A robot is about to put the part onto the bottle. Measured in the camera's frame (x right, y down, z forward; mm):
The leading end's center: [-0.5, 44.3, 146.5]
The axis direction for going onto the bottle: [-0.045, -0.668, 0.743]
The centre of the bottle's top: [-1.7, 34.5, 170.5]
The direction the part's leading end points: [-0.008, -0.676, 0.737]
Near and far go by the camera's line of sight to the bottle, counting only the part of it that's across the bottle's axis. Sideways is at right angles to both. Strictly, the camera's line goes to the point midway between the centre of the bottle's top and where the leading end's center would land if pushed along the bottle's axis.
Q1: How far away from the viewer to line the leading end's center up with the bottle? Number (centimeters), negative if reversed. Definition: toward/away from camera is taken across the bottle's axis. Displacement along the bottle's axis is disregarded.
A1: +0.88
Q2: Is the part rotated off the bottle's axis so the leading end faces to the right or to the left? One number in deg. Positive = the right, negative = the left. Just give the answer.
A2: +2
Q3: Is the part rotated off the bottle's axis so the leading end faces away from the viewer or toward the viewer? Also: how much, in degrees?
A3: toward, 1°
